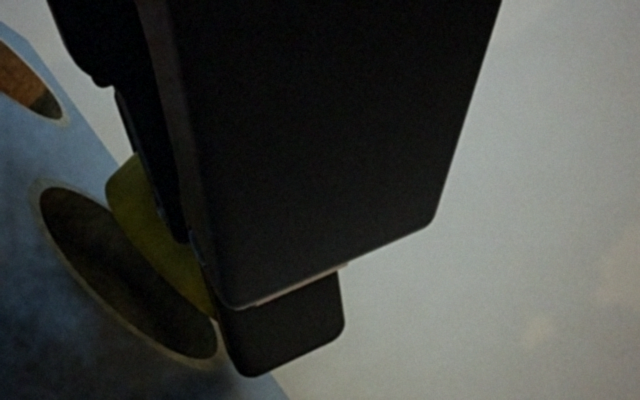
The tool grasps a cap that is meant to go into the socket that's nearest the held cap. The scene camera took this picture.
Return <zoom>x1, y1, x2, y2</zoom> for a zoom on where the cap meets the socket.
<zoom>0, 60, 340, 400</zoom>
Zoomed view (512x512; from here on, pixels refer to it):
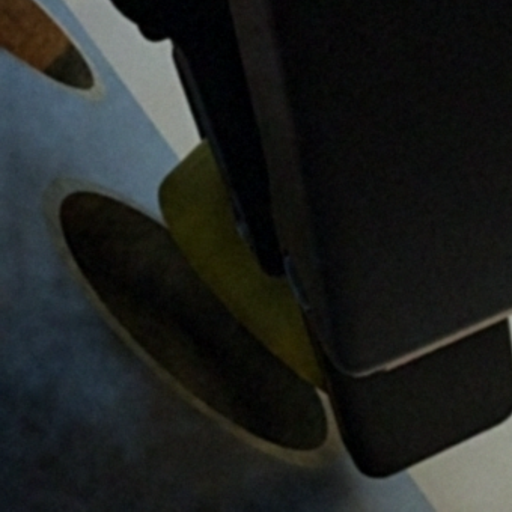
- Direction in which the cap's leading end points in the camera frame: [-0.73, 0.69, 0.04]
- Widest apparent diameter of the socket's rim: 356 px
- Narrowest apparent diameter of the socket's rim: 110 px
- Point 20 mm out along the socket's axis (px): (319, 203)

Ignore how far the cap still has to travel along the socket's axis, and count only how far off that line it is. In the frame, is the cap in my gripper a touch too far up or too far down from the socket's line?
down
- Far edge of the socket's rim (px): (237, 286)
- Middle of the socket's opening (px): (202, 317)

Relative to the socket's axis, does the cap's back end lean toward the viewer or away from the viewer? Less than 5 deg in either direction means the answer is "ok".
ok

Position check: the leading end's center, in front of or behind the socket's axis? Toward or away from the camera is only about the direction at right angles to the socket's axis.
Behind

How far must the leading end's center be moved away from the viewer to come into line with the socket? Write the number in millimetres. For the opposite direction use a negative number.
-7.8
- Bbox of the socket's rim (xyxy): [59, 191, 327, 450]
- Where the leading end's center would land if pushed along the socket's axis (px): (243, 331)
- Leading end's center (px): (275, 301)
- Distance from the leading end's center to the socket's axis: 9.2 mm
